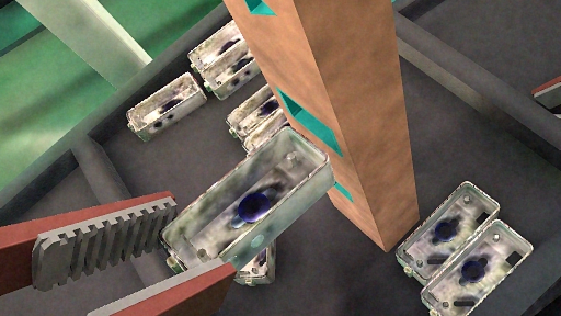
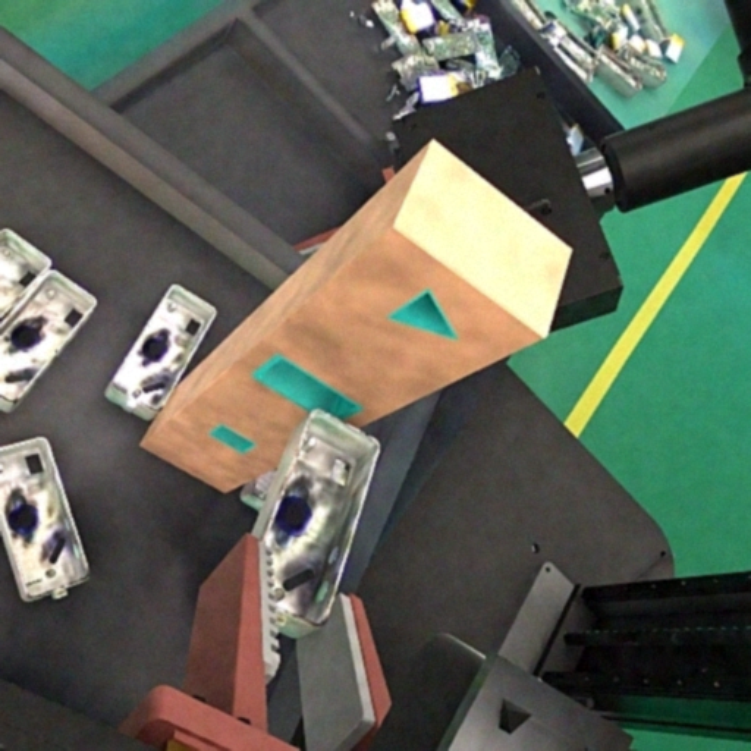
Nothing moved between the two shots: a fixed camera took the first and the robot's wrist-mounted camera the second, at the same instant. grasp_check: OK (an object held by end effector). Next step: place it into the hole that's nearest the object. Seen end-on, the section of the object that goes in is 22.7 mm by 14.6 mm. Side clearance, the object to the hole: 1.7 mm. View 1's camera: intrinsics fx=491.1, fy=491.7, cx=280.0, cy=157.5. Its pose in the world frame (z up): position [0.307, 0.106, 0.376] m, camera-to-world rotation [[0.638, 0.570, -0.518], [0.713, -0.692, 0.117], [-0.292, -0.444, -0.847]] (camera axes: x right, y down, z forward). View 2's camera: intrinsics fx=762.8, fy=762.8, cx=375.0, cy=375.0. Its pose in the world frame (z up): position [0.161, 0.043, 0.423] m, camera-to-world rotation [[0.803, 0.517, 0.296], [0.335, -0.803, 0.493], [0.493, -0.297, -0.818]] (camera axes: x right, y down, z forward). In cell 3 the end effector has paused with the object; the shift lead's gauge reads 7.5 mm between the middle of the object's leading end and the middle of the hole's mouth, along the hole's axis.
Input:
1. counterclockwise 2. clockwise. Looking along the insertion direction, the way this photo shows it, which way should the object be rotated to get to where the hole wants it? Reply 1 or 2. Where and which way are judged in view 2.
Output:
2
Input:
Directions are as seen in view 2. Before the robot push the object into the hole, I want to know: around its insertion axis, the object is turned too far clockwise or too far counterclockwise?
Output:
Too far counterclockwise
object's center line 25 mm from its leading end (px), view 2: (312, 504)
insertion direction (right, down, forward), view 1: [0.71, -0.69, 0.12]
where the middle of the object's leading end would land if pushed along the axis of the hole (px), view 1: (330, 134)
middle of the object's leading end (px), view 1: (315, 150)
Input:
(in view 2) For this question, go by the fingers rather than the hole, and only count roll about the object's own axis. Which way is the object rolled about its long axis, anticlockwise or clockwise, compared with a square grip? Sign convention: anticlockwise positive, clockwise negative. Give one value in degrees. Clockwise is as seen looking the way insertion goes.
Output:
9.4
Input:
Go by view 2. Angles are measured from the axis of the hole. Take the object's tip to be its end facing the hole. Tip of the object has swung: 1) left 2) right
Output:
1
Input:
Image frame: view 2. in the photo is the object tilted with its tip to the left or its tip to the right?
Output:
left
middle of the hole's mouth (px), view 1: (309, 122)
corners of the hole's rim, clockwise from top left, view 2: (257, 377), (281, 358), (357, 406), (328, 421)
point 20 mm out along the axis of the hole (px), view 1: (270, 160)
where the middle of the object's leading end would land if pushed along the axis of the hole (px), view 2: (348, 408)
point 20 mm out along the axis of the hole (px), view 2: (279, 449)
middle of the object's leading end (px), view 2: (339, 430)
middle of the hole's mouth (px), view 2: (306, 391)
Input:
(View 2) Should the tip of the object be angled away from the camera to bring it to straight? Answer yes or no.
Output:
no
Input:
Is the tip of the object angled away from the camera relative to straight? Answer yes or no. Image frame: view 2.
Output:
yes
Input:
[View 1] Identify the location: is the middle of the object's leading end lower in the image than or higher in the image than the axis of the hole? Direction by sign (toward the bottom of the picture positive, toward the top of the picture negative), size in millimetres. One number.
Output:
8.3
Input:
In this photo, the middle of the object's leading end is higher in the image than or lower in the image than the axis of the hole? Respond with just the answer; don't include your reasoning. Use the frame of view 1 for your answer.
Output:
lower
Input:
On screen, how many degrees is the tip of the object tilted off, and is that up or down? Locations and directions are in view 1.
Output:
3.4°, down
